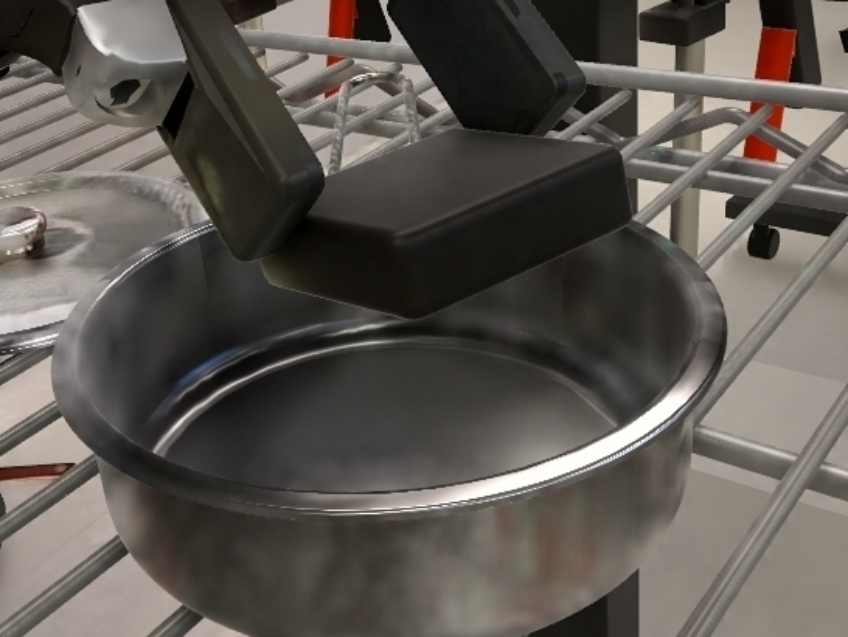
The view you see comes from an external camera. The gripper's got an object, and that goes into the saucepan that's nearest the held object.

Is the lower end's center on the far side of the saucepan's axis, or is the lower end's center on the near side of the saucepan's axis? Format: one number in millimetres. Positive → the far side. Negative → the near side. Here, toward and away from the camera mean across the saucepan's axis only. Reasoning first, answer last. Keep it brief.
Lower end at [449, 258], saucepan at [375, 305]
Gap along the axis ≈ 4.1 mm
Pushed straight in, it lands at [450, 282]
Its miss has a component of 17.9 px to the far side
Scale that way ≈ 3.06 px/mm
Offset = 17.9 / 3.06 = 5.8 mm
Final answer: 5.8

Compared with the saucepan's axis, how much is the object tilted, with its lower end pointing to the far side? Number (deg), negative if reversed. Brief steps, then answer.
If it were straight, the object would be seen about 64° from end-on
It's seen about 70° from end-on
Its top leans 70 - 64 = 6° to the far side, so its lower end points to the near side
Final answer: -6

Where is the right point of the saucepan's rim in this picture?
[686, 284]

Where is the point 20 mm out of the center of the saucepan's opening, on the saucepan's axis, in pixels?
[364, 184]

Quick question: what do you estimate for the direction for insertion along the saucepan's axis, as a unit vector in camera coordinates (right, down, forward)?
[0.12, 0.91, 0.40]

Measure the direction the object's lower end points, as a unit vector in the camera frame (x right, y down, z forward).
[0.15, 0.94, 0.30]

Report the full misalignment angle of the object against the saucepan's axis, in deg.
6°
